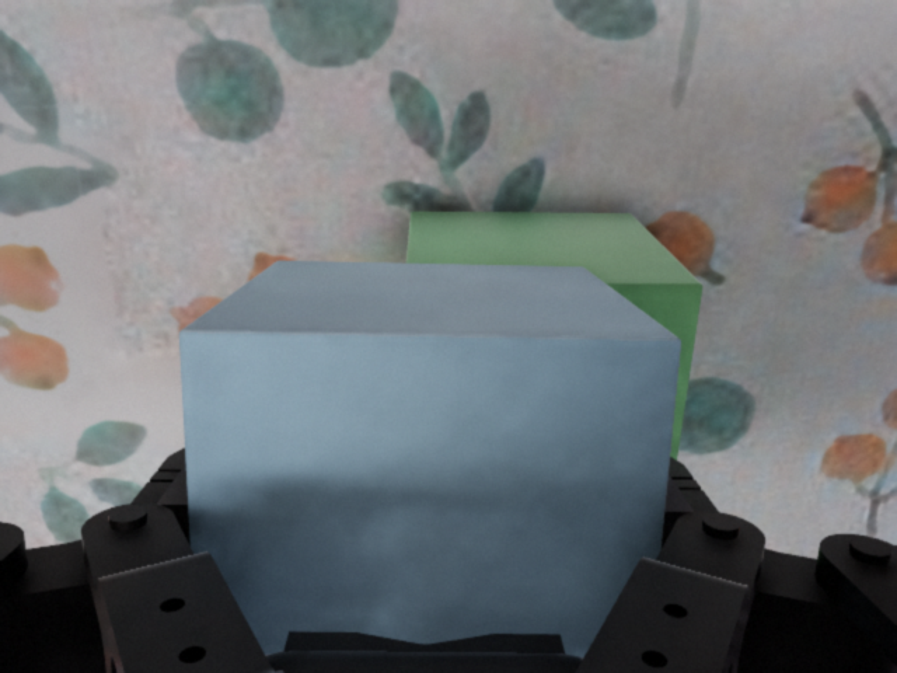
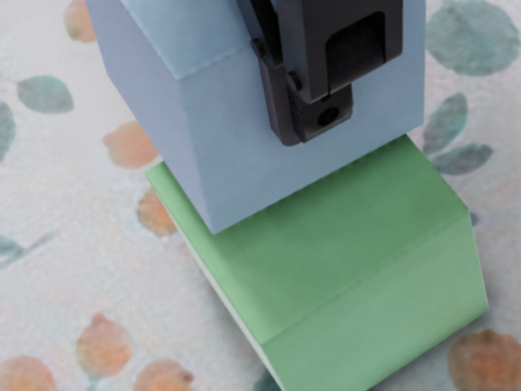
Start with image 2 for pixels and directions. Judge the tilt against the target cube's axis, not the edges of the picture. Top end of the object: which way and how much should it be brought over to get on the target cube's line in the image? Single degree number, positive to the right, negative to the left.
-8°
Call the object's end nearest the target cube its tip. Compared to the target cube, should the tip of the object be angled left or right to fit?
Right.
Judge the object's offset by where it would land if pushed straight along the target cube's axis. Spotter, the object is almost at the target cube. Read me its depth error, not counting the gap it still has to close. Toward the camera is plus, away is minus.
-29.5 mm
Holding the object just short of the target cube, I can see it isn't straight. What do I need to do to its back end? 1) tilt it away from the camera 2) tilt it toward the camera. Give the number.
2
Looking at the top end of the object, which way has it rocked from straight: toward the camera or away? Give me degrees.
Away from the camera, 2°
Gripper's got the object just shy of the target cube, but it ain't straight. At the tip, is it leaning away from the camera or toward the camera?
Toward
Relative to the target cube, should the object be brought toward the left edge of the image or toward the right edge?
It should be brought toward the right edge.
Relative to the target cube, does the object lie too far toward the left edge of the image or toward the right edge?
It lies too far toward the left edge.
